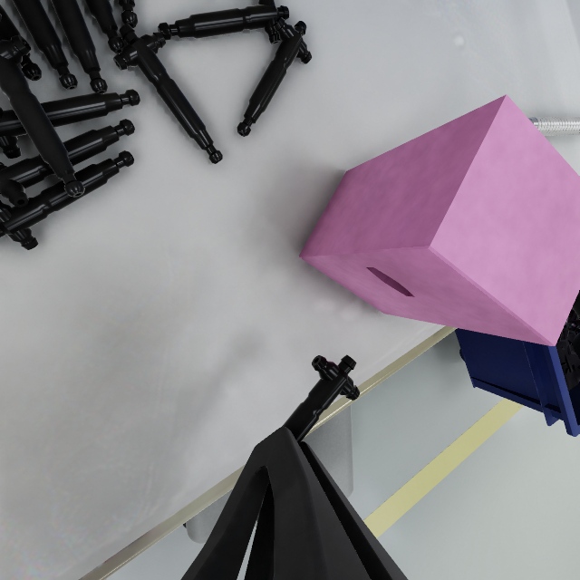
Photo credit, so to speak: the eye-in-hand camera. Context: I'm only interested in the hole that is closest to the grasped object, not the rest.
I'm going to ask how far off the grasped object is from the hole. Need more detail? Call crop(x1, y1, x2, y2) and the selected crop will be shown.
crop(190, 200, 450, 460)
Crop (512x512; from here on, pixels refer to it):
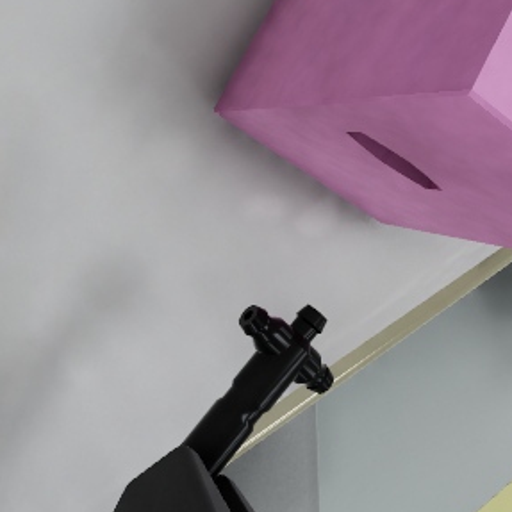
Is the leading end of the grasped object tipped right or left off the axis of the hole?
Right
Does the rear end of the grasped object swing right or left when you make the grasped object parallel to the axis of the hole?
Right
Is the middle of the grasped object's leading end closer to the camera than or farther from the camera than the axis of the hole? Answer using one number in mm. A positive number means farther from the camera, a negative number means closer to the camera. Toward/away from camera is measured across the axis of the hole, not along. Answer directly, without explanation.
-3.7
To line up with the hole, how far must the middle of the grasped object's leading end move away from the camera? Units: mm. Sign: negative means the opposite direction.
3.7
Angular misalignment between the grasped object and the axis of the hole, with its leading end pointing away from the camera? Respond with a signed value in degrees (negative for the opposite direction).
3.4
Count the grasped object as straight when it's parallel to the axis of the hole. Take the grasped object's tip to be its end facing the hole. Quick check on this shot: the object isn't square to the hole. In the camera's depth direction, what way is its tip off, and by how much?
Away from the camera, 3.4°
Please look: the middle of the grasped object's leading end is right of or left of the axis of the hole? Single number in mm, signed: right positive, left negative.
0.1
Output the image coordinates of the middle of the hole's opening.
[394, 161]
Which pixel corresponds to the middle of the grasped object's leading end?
[317, 312]
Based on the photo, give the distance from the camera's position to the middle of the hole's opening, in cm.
14.6 cm
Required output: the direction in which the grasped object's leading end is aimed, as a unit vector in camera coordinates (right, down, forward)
[0.65, -0.75, 0.14]
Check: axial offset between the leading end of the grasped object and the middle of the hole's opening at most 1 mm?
No
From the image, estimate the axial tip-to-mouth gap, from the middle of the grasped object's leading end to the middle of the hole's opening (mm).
32.7 mm
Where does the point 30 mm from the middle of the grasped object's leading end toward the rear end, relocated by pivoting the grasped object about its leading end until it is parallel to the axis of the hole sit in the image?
[239, 463]
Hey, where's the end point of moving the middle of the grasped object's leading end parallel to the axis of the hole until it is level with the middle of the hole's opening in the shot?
[397, 156]
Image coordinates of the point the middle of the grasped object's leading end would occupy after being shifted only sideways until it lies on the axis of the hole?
[316, 312]
